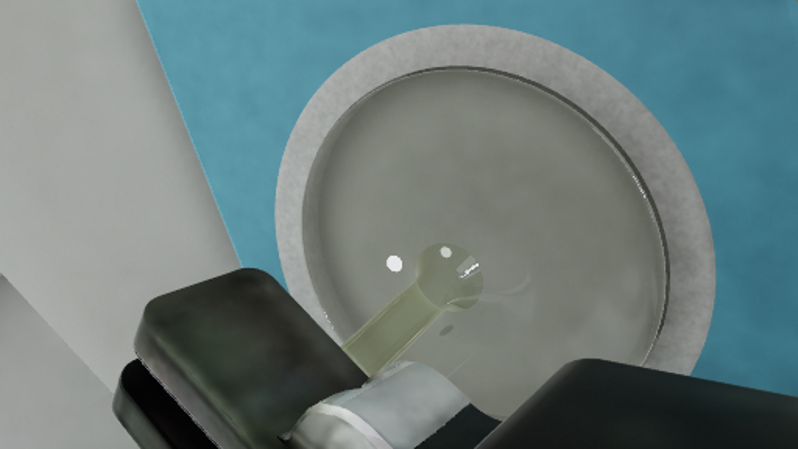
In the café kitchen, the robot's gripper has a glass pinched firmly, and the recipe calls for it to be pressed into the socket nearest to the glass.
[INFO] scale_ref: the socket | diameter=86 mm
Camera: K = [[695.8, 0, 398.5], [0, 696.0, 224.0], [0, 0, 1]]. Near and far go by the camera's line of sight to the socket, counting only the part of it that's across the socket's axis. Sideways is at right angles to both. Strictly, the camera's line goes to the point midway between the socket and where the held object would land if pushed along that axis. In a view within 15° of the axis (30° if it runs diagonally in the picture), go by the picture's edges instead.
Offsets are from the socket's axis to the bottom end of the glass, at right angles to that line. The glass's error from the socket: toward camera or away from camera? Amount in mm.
Toward camera, 1.6 mm.

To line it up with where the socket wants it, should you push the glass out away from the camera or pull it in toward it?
Push out

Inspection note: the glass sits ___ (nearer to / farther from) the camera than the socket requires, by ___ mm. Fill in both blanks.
Nearer to, 1.6 mm
